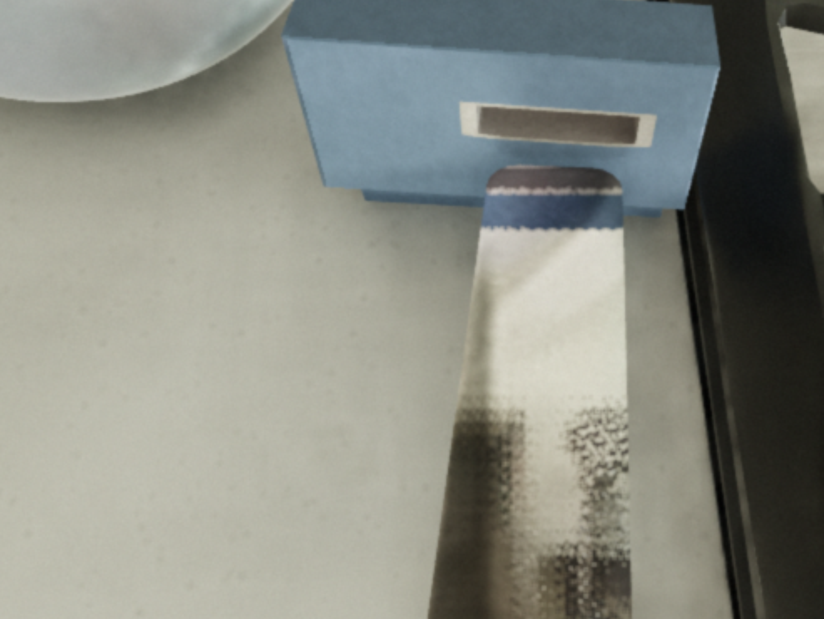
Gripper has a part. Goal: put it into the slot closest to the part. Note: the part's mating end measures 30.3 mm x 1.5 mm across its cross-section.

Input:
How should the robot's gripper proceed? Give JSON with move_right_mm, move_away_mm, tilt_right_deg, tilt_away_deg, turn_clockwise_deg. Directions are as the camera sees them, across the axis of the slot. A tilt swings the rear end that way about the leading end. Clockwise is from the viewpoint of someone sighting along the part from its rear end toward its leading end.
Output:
{"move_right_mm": 0.0, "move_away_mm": -7.5, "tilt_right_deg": 0, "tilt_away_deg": -1, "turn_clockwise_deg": 2}

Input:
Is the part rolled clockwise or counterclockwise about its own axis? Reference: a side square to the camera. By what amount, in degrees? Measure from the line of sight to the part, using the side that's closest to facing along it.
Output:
Counterclockwise, 2°

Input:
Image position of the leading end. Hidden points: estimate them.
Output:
(555, 168)

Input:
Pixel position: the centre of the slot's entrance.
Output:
(557, 126)

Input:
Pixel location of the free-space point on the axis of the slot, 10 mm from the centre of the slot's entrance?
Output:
(556, 155)

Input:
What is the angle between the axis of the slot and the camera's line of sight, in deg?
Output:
34°

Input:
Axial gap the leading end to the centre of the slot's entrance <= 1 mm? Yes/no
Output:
No

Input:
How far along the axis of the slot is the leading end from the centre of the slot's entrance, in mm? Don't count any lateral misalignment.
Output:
4.1 mm

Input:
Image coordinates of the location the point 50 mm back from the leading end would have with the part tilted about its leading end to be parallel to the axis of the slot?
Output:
(548, 338)

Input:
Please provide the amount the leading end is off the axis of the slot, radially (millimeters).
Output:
7.5 mm
